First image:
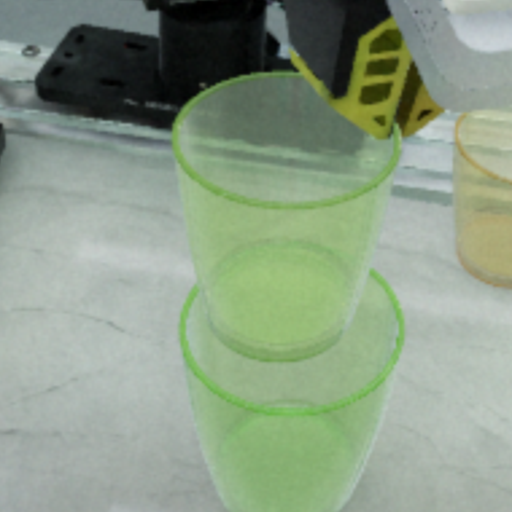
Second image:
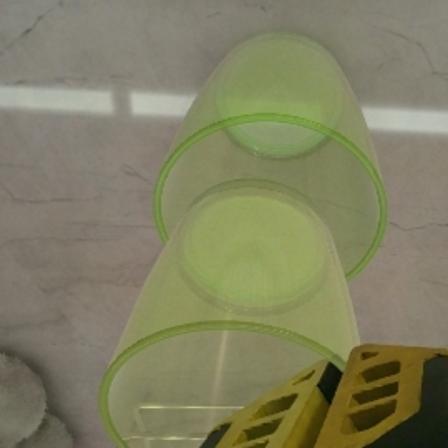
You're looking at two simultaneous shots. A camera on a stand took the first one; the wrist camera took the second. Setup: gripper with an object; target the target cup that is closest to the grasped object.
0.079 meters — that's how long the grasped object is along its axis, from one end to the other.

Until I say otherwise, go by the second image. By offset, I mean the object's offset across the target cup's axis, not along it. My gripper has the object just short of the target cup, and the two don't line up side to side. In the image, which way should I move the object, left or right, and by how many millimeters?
Right, 4 mm

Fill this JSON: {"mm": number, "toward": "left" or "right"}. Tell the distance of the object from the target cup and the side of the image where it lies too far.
{"mm": 4, "toward": "left"}

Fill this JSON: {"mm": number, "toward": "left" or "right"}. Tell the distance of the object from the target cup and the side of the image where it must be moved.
{"mm": 4, "toward": "right"}

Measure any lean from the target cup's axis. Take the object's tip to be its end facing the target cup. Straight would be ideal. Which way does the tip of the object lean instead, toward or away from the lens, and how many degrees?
Away from the lens, 2°

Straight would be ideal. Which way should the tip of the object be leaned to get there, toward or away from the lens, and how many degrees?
Toward the lens, 2°

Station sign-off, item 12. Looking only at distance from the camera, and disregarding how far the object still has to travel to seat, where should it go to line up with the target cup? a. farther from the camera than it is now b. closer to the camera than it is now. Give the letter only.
b

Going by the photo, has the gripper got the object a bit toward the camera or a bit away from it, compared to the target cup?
A bit away from the camera, 3 mm.
